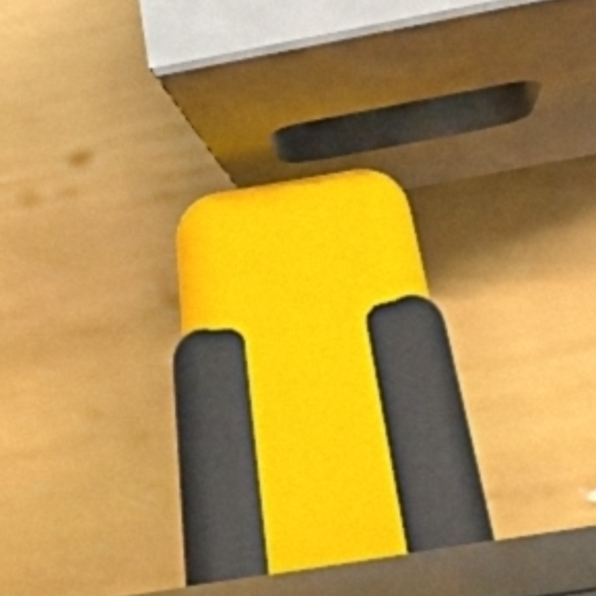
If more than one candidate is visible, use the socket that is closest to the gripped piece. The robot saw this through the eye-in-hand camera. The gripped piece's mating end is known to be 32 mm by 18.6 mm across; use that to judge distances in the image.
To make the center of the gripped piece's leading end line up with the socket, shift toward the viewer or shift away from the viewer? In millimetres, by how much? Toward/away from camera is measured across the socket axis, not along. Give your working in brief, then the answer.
Leading end at (290, 202), socket at (404, 125)
Gap along the axis ≈ 5.3 mm
Pushed straight in, it lands at (283, 164)
Its miss has a component of 16.0 px away from the viewer
Scale that way ≈ 1.92 px/mm
Offset = 16.0 / 1.92 = 8.3 mm
=> toward, 8.3 mm

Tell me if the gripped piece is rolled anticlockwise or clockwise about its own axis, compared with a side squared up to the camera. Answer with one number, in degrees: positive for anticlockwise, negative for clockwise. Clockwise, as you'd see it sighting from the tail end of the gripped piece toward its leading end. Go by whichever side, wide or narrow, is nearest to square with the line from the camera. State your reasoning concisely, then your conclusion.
Across its leading end, its midline runs from (194, 218) to (386, 186)
Square to the camera, that would run from (194, 216) to (386, 188)
So it's rolled about 2° anticlockwise
=> 2

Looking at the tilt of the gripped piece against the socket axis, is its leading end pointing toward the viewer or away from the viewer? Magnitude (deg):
away, 22°
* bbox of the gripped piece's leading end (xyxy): [190, 160, 387, 240]
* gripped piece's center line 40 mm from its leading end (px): (332, 496)
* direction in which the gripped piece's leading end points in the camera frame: [-0.11, -0.80, 0.59]
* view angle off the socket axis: 75°
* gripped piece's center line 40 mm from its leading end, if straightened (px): (343, 512)
